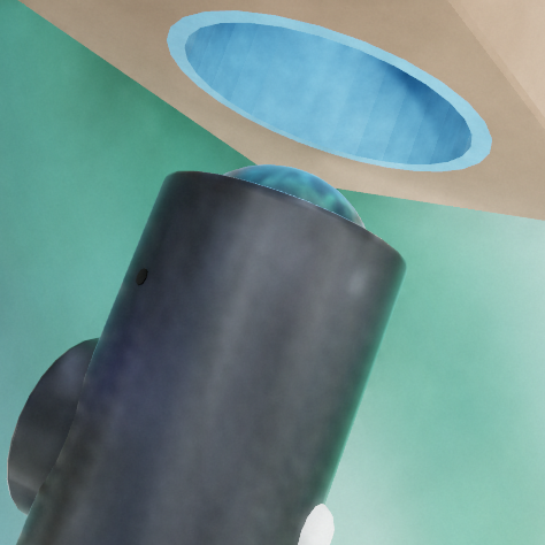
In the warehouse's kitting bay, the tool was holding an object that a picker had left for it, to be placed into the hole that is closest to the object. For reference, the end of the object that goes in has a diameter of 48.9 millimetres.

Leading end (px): (303, 175)
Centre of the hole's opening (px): (324, 102)
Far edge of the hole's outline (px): (310, 142)
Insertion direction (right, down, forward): [0.35, -0.93, 0.11]
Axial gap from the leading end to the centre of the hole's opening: 11 mm
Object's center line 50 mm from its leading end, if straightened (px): (213, 422)
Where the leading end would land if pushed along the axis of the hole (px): (323, 121)
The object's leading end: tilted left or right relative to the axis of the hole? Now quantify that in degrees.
Right, 1 degree
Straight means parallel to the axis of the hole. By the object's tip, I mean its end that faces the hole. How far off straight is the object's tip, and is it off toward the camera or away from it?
2°, away from the camera
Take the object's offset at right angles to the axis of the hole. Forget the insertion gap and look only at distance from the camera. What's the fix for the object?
Move it toward the camera.
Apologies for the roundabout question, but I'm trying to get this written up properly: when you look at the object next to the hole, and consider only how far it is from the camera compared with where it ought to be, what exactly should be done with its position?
Move it closer to the camera
